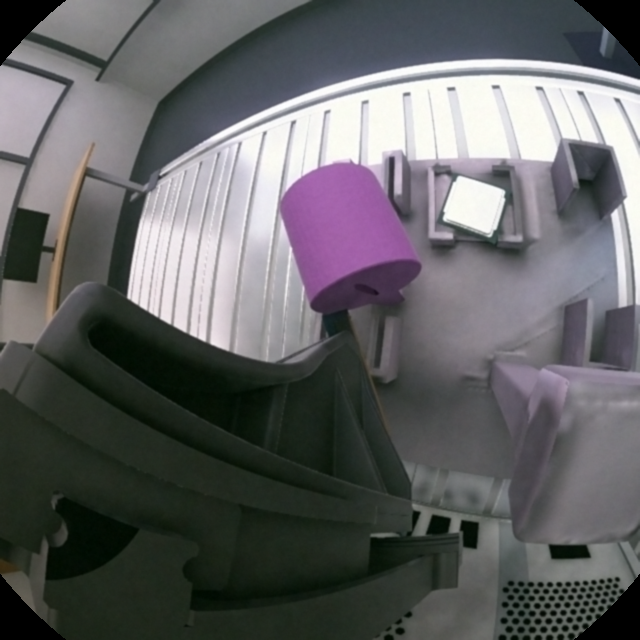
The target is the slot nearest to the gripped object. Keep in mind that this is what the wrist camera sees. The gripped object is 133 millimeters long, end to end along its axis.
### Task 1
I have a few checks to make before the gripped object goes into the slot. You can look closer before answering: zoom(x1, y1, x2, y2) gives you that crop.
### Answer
zoom(250, 240, 430, 420)
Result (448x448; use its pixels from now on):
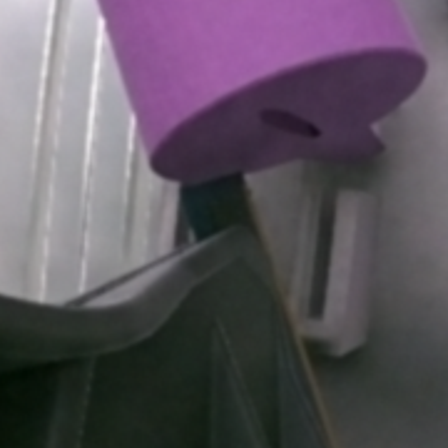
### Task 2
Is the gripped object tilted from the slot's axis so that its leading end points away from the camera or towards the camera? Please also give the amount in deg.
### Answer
Towards, 13 degrees
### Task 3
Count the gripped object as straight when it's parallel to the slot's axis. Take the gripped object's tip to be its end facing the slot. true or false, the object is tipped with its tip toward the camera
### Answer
true
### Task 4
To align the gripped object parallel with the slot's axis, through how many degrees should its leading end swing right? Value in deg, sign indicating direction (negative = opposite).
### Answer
0
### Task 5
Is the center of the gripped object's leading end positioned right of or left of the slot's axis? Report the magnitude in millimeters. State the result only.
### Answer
Left, 18 mm
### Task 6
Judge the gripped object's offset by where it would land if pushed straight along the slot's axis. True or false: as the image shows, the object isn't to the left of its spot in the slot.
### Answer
False
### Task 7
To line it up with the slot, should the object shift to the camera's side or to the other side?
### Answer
the camera's side
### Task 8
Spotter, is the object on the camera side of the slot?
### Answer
No
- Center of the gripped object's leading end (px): [212, 179]
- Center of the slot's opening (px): [292, 124]
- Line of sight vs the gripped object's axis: 89 degrees
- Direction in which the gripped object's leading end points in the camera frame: [-0.34, -0.94, 0.02]
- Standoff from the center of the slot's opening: 4 mm
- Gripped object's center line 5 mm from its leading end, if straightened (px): [221, 203]
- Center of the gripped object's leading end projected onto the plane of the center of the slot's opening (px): [206, 160]
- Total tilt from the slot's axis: 13 degrees
